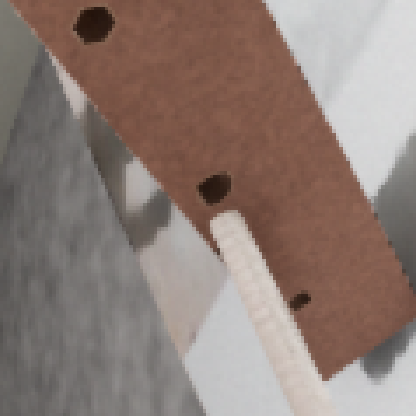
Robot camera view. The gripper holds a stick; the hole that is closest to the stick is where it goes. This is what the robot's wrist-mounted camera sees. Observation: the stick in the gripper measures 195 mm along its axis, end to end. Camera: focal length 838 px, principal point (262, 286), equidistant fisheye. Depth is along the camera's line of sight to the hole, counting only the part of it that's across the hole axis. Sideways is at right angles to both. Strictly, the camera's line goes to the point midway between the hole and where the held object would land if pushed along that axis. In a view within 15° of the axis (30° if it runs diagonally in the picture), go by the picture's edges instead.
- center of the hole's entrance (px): (216, 189)
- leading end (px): (227, 225)
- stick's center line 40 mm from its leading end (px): (298, 379)
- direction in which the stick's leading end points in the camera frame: [-0.30, -0.65, 0.70]
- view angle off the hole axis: 44 degrees
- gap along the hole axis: 8.3 mm
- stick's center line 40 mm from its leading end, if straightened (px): (328, 378)
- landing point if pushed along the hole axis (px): (210, 199)
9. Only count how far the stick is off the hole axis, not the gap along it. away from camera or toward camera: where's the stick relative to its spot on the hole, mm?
away from camera, 1.6 mm
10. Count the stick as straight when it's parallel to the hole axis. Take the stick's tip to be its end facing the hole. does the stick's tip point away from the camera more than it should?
yes
